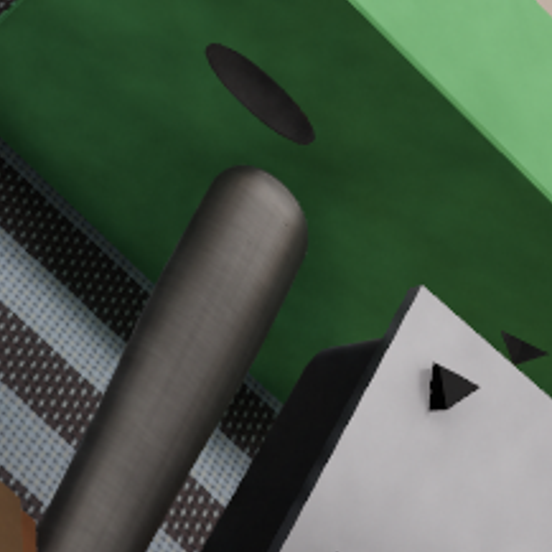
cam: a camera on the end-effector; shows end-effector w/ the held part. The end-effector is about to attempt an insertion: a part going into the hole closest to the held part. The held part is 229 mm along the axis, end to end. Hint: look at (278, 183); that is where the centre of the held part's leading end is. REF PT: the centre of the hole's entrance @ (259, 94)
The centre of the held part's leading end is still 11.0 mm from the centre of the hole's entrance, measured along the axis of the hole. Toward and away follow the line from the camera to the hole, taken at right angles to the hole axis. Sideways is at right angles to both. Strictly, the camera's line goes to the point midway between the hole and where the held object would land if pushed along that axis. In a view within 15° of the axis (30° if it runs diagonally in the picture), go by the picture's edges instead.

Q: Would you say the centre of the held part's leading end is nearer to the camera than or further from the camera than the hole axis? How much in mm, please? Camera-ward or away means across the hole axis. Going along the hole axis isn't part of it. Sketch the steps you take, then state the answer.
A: Leading end at (278, 183), hole at (259, 94)
Gap along the axis ≈ 11.0 mm
Pushed straight in, it lands at (305, 139)
Its miss has a component of 11.5 px further from the camera
Scale that way ≈ 3.71 px/mm
Offset = 11.5 / 3.71 = 3.1 mm
Final answer: further, 3.1 mm

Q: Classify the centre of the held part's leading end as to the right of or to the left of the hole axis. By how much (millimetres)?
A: right, 10.8 mm

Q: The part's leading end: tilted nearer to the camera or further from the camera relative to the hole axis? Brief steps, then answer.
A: If it were straight, the part would be seen about 53° from end-on
It's seen about 51° from end-on
Its tail end leans 53 - 51 = 2° nearer to the camera, so its leading end points further from the camera
Final answer: further

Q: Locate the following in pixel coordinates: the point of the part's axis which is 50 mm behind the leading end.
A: (140, 441)

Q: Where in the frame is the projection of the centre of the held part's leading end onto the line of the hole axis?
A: (230, 137)

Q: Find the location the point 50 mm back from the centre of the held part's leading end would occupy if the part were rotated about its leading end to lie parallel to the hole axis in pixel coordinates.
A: (121, 437)
